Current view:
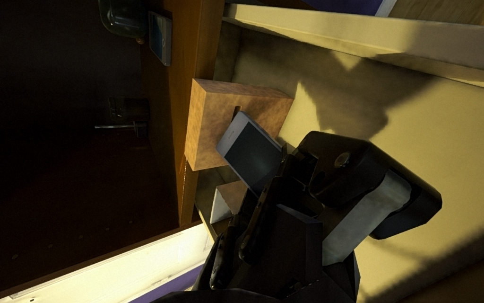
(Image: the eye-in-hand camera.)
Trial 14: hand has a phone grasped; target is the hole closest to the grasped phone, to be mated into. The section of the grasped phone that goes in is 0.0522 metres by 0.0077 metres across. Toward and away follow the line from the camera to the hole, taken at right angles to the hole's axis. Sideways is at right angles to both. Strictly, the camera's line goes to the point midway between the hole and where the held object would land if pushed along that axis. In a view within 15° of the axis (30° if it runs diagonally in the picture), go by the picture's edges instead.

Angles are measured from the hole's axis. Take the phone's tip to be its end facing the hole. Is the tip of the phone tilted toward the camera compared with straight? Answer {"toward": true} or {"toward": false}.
{"toward": true}

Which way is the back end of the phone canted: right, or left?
It's canted right.

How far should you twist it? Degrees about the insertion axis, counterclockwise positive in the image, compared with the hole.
+17

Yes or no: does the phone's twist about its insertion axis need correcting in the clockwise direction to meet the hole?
No

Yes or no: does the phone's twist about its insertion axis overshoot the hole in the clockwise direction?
Yes

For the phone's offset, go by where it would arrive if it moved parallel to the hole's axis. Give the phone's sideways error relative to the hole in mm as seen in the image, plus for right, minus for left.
-4.7 mm

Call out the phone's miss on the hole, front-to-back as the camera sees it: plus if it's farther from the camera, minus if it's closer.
-8.2 mm

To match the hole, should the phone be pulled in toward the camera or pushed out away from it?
Pushed out
